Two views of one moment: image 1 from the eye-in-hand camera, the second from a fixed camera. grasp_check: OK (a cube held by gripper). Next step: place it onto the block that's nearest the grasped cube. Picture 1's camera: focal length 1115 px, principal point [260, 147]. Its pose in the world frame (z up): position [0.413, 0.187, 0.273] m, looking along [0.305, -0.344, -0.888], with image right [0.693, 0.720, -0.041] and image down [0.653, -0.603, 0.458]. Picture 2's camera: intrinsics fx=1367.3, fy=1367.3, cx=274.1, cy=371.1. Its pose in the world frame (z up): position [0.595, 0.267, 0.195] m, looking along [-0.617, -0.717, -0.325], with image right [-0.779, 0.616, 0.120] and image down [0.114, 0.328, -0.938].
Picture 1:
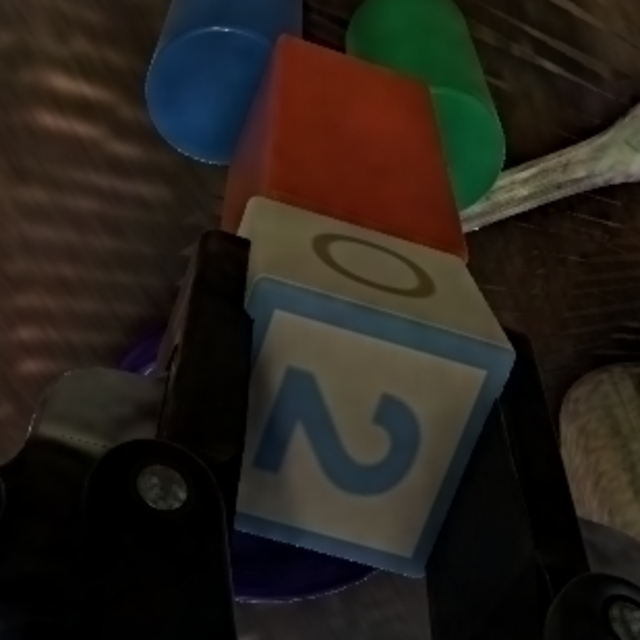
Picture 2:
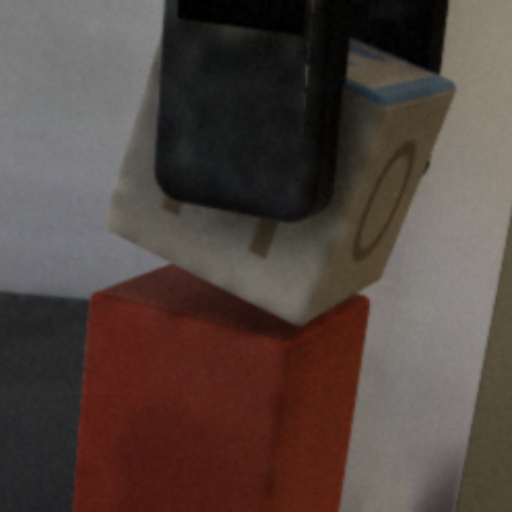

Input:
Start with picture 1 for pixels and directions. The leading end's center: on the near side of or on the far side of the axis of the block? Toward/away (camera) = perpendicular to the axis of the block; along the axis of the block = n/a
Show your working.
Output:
Picture 1: leading end at [321, 324], block at [332, 308]
Picture 2: leading end at [246, 257], block at [236, 293]
Let g be the gap along the axis, d the offset away from picture 1's camera, and s the offset to the right in picture 1
s ≈ -1.6 mm
In picture 1 it looks 2.1 mm out along the axis: 0.58 g + 0.81 d + 0.01 s = 2.1
In picture 2 it looks 5.0 mm out along the axis: 0.96 g + 0.01 d - 0.27 s = 5.0
Solving: g = 4.8 mm, d = -0.8 mm
Answer: near side

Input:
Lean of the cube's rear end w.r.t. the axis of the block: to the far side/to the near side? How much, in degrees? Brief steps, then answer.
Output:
If it were straight, the cube would be seen about 36° from end-on
It's seen about 24° from end-on
Its rear end leans 36 - 24 = 12° to the near side, so its leading end points to the far side
Answer: near side, 12 degrees

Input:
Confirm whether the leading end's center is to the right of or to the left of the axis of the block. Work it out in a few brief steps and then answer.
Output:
Leading end at [321, 324], block at [332, 308]
Gap along the axis ≈ 4.8 mm
Pushed straight on, it lands at [321, 303]
Its miss has a component of 11.3 px left
Scale that way ≈ 7.1 px/mm
Offset = 11.3 / 7.1 = 1.6 mm
Answer: left

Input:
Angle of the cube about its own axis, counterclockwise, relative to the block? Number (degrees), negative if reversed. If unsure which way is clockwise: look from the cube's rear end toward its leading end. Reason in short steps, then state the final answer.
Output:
Across its leading end, its midline runs from [215, 293] to [425, 354]
Matched to the block, that would run from [216, 290] to [424, 357]
So it's rolled about 1° counterclockwise
Answer: 1

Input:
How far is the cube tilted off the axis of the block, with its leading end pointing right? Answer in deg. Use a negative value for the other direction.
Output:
-5

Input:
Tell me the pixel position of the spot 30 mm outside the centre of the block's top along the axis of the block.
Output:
[337, 458]

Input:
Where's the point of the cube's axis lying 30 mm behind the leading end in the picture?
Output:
[344, 434]

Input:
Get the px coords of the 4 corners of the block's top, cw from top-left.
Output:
[269, 190], [473, 257], [389, 414], [200, 356]

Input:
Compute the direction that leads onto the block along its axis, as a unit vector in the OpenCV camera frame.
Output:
[0.04, -0.46, 0.89]

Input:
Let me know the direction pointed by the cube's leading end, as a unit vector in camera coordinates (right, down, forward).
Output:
[-0.03, -0.26, 0.97]

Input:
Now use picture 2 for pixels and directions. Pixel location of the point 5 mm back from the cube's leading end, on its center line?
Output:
[258, 224]

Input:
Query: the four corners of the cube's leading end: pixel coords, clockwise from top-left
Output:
[97, 229], [202, 196], [381, 283], [300, 331]

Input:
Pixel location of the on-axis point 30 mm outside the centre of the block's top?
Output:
[261, 72]

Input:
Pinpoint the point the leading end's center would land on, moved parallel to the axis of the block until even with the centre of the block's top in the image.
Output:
[242, 291]

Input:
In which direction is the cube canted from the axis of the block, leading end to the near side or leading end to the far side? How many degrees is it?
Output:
far side, 5 degrees

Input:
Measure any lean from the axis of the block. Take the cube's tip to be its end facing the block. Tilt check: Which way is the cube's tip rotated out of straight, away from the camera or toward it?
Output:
The tip is rotated 5° away from the camera.
